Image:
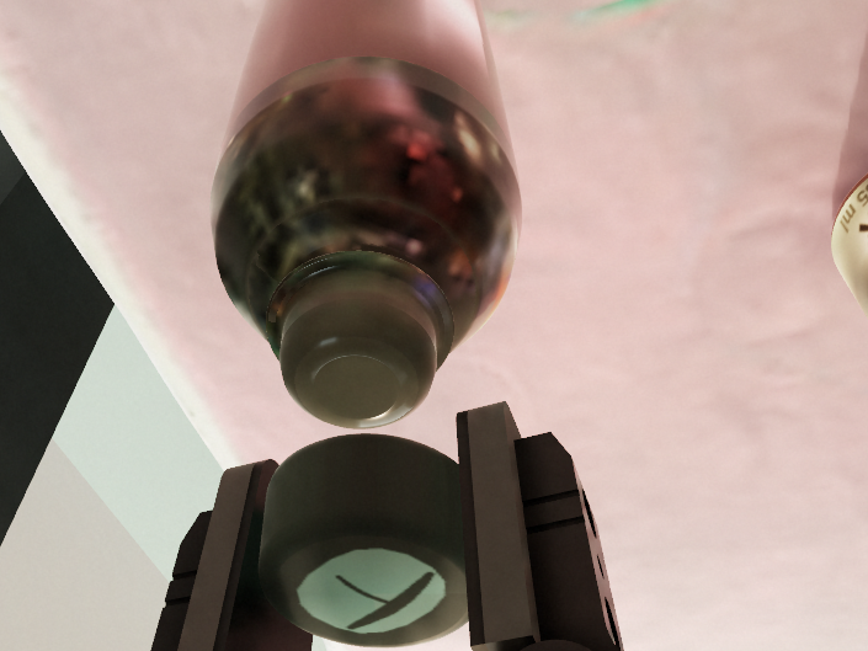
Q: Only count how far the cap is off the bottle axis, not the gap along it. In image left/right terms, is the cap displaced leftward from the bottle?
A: No
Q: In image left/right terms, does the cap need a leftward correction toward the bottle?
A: Yes
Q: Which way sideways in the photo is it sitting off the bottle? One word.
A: right
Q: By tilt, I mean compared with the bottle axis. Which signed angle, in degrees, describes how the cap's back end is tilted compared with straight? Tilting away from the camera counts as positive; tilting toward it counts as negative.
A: +2°
